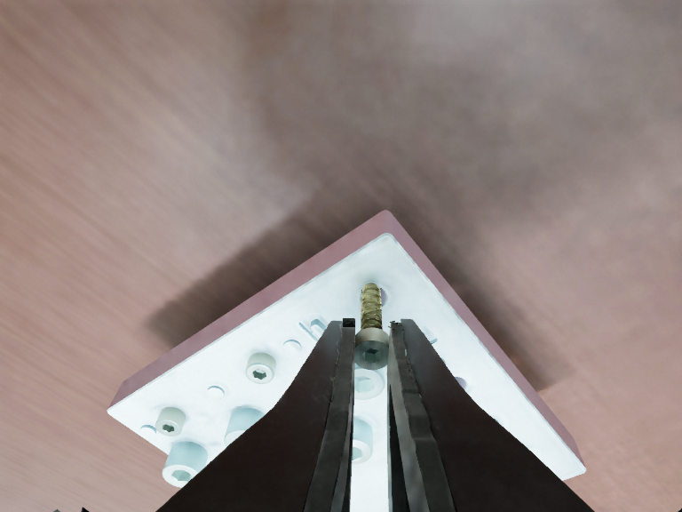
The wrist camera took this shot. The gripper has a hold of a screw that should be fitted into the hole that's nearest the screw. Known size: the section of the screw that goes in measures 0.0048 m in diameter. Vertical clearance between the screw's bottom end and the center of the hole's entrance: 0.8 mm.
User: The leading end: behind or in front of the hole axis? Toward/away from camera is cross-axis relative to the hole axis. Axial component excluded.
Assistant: in front

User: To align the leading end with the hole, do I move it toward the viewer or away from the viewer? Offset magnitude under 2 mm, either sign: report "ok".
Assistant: away

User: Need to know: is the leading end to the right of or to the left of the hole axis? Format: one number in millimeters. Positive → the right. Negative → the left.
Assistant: -0.8

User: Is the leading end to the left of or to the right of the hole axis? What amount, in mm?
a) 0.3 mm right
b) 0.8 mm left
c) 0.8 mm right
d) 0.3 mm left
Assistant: b

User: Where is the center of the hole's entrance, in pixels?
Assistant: [373, 297]

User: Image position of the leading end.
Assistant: [370, 288]

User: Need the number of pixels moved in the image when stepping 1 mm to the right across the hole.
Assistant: 3.9

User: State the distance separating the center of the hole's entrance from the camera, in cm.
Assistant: 12.7 cm

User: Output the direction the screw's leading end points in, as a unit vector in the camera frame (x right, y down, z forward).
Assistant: [0.04, -0.51, 0.86]

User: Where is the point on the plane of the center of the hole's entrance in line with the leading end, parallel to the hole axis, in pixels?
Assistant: [370, 287]

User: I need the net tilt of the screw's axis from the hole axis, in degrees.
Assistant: 3 degrees
